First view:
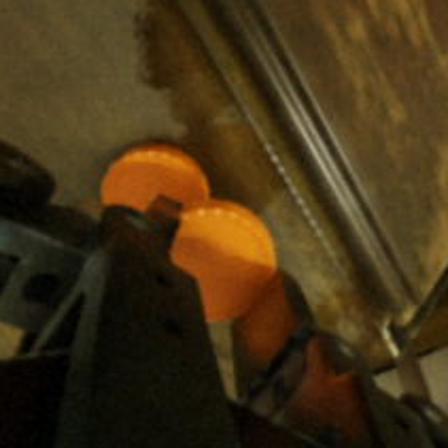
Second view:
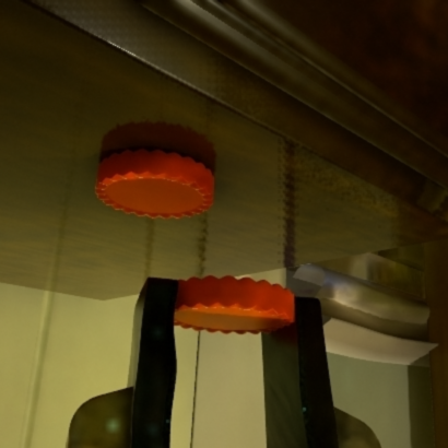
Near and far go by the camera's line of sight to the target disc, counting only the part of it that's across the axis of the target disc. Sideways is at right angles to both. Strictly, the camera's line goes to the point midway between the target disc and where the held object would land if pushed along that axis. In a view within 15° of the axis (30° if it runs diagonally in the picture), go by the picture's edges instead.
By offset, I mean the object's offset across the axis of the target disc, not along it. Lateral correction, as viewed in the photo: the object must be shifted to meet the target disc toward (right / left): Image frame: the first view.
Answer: Left
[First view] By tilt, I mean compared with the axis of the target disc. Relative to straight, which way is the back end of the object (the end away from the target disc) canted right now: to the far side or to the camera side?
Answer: Camera side
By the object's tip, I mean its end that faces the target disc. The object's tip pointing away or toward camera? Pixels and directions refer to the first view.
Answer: away
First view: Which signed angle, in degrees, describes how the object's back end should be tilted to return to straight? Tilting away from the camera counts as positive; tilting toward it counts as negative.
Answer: +4.7°
